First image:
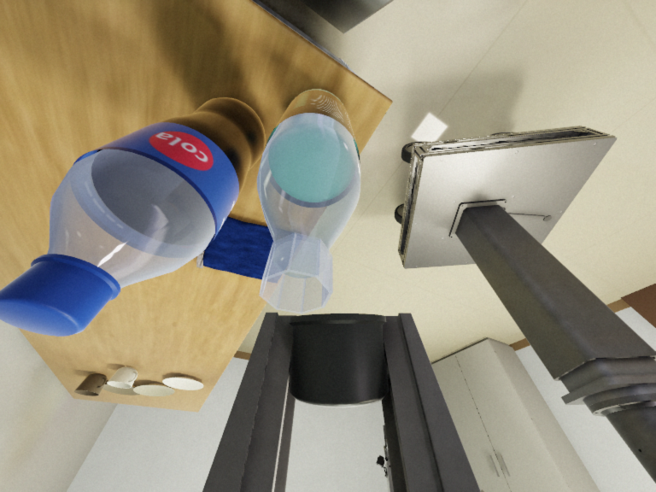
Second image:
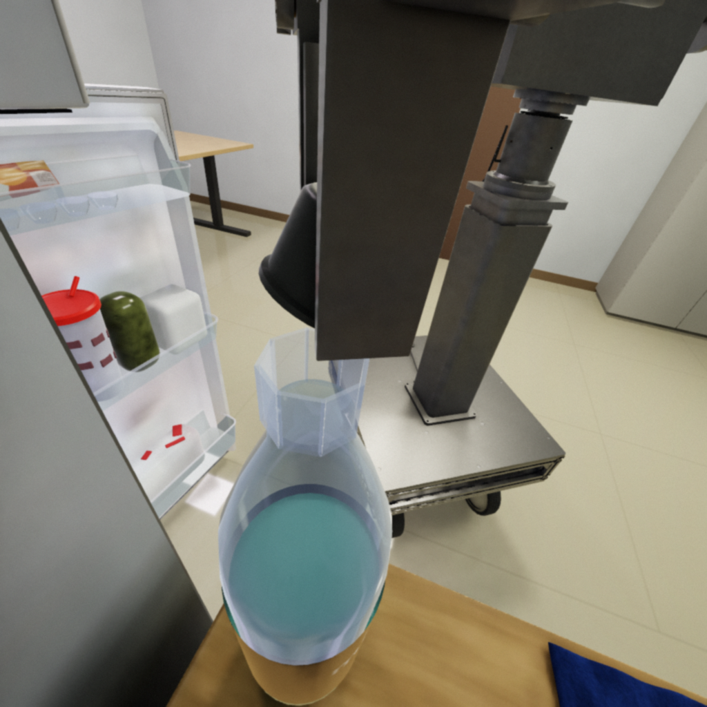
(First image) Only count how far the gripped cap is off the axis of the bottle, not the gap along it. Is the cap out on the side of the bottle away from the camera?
Yes
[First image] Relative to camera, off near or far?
Far
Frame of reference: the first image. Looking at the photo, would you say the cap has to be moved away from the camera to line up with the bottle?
No
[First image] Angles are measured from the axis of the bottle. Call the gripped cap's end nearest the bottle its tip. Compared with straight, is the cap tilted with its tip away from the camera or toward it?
It's tilted with its tip toward the camera.
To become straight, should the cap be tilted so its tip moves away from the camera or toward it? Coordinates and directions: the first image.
It should be tilted so its tip moves away from the camera.
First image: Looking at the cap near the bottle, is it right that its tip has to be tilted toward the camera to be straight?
No
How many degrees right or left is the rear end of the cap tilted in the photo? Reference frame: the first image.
2° right.
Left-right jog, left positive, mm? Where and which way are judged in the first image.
18 mm
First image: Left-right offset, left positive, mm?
-18 mm
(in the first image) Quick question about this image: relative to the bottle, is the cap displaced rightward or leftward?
It's displaced rightward.
